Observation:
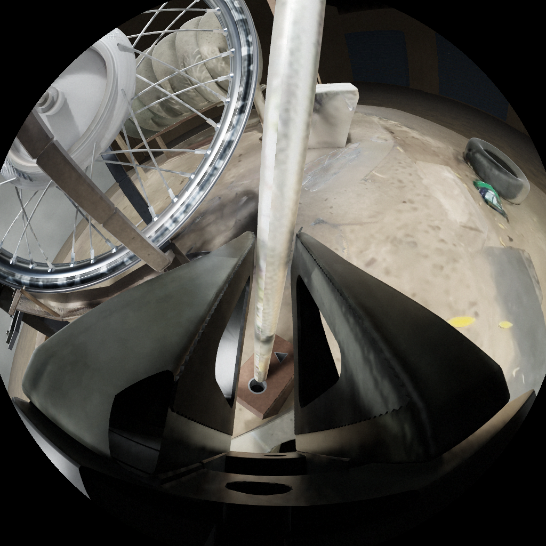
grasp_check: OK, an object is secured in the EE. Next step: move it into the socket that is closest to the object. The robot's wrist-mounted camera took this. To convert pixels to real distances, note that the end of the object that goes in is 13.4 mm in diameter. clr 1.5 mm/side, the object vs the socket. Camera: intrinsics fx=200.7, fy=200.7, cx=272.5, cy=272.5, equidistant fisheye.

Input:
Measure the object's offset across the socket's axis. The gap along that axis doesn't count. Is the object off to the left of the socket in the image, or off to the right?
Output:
It's off to the right.

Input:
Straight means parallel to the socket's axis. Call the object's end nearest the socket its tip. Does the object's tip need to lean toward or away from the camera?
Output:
It needs to lean toward the camera.

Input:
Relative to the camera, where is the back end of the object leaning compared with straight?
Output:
Toward the camera

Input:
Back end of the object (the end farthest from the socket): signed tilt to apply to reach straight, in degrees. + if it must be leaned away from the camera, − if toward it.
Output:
5°

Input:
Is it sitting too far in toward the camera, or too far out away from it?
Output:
Too far out away from it

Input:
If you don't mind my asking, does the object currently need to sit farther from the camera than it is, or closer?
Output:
closer

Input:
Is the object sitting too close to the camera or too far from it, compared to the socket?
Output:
Too far
